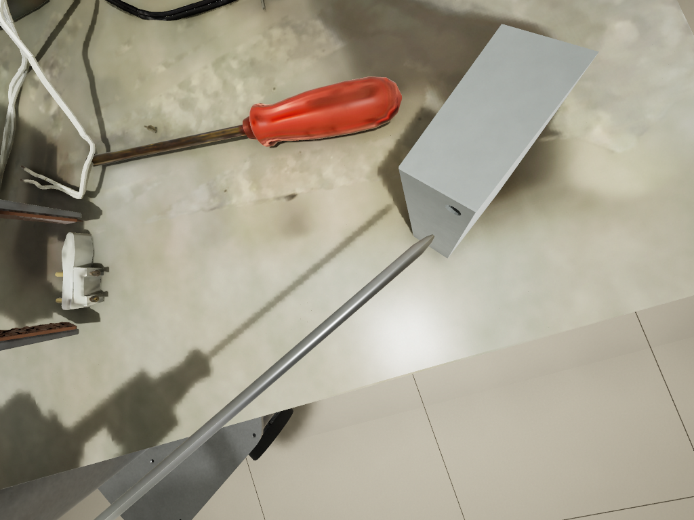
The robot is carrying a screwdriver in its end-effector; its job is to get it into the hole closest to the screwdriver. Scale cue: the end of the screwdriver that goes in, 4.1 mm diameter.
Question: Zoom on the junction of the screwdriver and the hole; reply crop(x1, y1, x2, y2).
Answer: crop(340, 160, 510, 330)
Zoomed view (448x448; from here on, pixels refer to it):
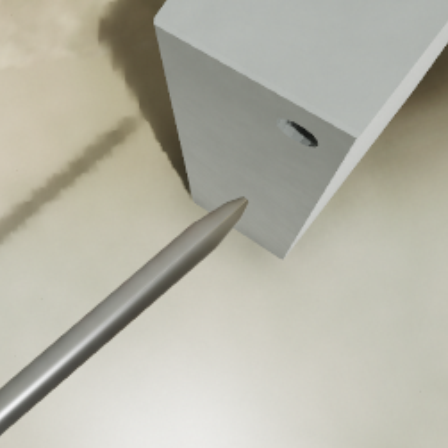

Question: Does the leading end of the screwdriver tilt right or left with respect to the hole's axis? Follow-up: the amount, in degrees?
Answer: 12 degrees right

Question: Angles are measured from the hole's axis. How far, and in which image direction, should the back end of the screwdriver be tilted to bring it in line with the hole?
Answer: 12° to the right

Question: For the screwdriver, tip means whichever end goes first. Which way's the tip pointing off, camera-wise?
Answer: Away from the camera.

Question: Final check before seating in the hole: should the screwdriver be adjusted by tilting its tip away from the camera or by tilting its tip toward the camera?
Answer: It should be adjusted by tilting its tip 8° toward the camera.

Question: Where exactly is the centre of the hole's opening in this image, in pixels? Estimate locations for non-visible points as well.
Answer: (296, 133)

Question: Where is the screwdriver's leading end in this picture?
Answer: (245, 199)

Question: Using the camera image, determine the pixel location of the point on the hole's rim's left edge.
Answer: (276, 120)

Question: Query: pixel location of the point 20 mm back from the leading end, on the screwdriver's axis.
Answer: (112, 314)

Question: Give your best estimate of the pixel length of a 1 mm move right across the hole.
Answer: 9.1

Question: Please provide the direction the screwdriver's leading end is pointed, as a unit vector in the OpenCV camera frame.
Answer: [0.76, -0.65, 0.01]

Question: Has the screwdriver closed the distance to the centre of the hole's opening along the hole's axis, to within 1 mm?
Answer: no

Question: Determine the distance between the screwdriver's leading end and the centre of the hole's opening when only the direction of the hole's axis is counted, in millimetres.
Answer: 9

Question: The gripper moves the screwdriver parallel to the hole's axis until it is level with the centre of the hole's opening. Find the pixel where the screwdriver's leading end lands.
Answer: (296, 132)
